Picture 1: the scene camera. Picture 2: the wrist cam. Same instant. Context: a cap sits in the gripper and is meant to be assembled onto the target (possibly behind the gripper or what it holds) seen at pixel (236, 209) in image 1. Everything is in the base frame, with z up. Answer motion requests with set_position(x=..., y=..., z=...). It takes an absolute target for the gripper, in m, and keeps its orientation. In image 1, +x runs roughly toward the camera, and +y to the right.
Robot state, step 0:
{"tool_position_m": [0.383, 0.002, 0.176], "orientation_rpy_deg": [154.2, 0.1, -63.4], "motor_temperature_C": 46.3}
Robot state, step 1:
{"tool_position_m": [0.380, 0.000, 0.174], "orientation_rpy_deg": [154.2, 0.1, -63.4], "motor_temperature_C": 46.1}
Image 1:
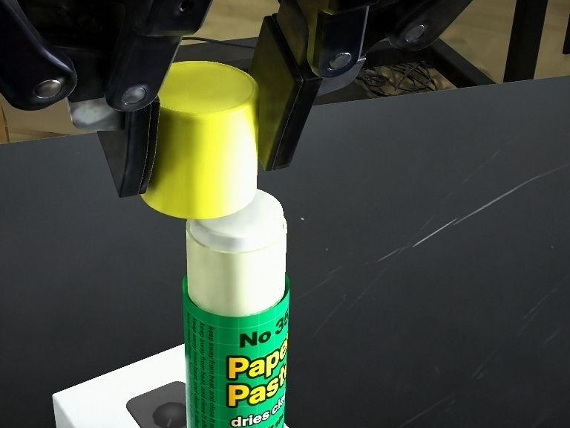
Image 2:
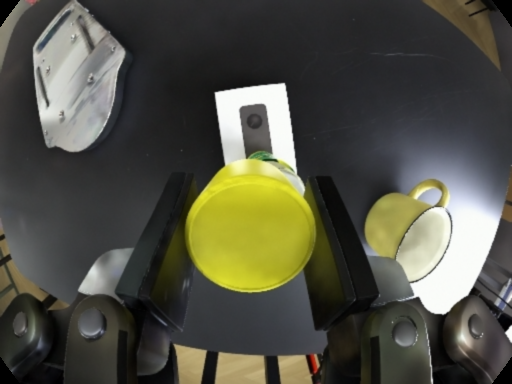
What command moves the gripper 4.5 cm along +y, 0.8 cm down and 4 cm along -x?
set_position(x=0.340, y=0.045, z=0.166)
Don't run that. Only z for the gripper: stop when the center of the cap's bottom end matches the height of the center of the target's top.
set_position(x=0.380, y=0.000, z=0.166)
